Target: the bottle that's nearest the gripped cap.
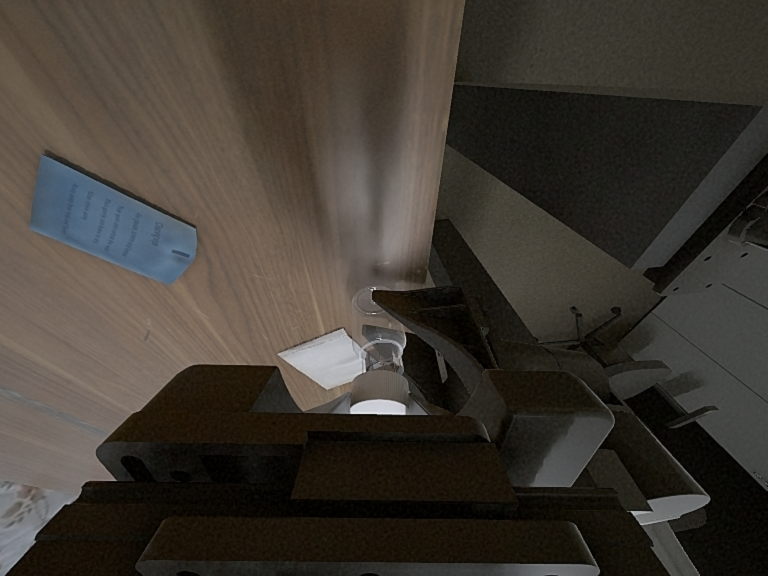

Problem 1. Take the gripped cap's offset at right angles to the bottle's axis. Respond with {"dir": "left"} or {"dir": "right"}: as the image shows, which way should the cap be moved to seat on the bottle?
{"dir": "right"}
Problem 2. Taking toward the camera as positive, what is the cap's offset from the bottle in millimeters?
17.4 mm
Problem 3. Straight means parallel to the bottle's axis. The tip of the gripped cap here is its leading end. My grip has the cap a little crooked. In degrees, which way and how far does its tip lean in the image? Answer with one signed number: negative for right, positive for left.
-7°
